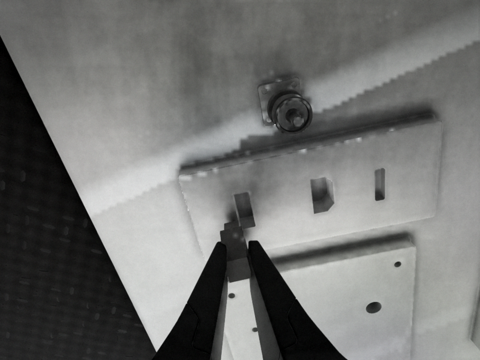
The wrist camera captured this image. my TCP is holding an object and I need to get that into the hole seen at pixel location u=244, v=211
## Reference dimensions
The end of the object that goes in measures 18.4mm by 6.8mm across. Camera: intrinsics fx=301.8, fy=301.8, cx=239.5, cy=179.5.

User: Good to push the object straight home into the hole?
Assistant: No. Swing the object's tail end 8° farther from the camera, pivoting on its leading end. Move the object 5.0 mm right and 12.5 mm closer to the camera. Then guide it straight in.

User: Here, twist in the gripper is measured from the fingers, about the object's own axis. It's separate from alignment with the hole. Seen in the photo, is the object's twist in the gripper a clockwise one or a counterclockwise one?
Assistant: It's a counterclockwise twist.

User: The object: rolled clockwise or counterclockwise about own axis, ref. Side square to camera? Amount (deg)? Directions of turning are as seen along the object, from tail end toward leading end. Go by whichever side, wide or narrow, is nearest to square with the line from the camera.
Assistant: counterclockwise, 9°

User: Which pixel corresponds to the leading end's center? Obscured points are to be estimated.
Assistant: (235, 238)

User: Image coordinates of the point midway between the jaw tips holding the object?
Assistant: (235, 249)

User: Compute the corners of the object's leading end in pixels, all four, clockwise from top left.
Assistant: (224, 223), (238, 220), (246, 253), (233, 256)

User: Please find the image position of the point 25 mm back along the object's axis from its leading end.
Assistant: (238, 269)

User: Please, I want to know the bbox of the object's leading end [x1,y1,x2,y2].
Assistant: [224, 220, 246, 256]

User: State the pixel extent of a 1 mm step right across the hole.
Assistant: 2.1

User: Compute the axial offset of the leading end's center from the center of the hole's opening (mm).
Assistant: 4.2 mm

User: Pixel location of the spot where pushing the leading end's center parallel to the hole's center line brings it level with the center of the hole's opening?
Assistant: (235, 233)
